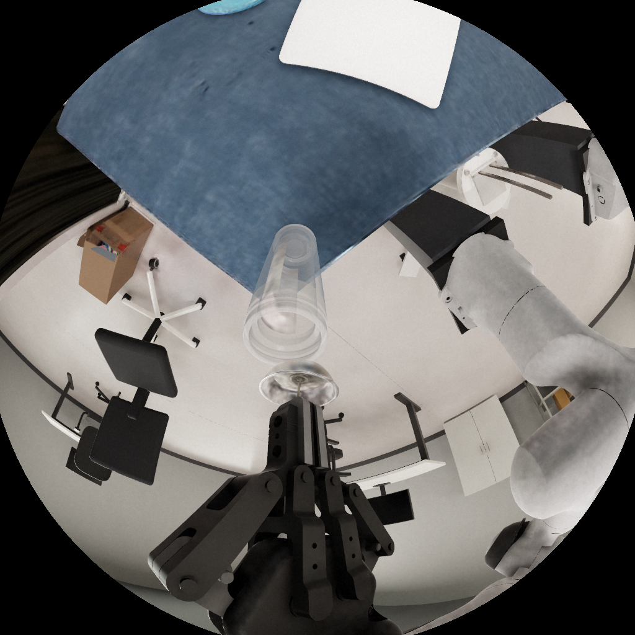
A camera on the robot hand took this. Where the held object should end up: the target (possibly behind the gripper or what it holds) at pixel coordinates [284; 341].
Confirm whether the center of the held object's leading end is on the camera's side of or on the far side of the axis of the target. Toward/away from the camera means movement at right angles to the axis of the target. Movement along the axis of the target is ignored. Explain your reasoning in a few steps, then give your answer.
Leading end at (299,372), target at (284,341)
Gap along the axis ≈ 28.9 mm
Pushed straight in, it lands at (299,339)
Its miss has a component of 2.4 px towards the camera
Scale that way ≈ 0.98 px/mm
Offset = 2.4 / 0.98 = 2.4 mm
So: camera's side
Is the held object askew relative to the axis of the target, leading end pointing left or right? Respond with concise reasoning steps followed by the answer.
Leading end at (299,372)
10 mm back along its center line: (299,386)
If it were straight, that would be at (300,385)
The difference has a component of 1.0 px left
At about 1.67 px/mm, that's 1.0 / 1.67 = 0.6 mm
Its back end leans asin(0.6 / 10) = 3° that way, so its leading end points right
So: right
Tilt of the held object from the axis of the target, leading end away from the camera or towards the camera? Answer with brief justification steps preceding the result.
If it were straight, the held object would be seen about 54° from end-on
It's seen about 57° from end-on
Its back end leans 57 - 54 = 3° away from the camera, so its leading end points towards the camera
So: towards
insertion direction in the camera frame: [-0.06, -0.64, 0.77]
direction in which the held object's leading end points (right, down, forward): [0.01, -0.69, 0.73]
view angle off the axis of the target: 46°
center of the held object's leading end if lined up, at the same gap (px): (283,374)
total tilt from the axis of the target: 5°
